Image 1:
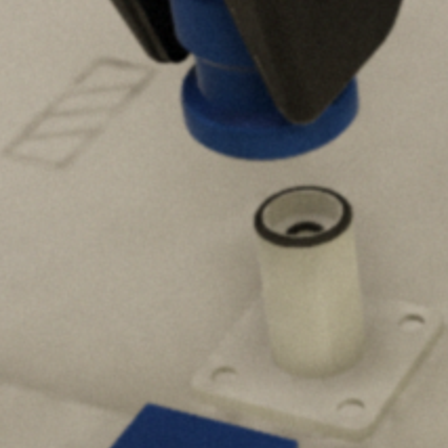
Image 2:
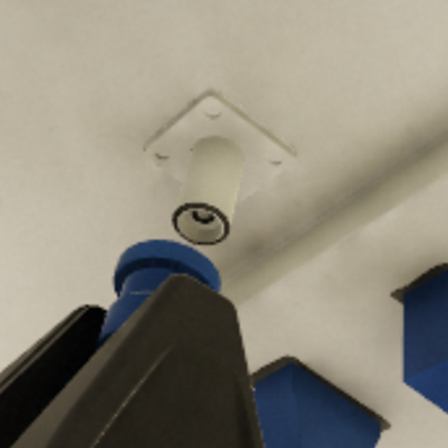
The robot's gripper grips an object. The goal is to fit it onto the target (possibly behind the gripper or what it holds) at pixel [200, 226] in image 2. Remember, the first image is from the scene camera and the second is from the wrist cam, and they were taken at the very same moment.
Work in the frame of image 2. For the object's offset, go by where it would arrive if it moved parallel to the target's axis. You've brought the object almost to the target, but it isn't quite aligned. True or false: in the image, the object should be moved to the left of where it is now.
False

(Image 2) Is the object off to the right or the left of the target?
It's off to the left.

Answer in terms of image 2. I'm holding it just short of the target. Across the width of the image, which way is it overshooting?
To the left.

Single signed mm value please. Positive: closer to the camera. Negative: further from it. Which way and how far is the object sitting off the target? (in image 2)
-1.7

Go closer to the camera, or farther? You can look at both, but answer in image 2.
Closer.

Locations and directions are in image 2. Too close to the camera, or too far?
Too far.
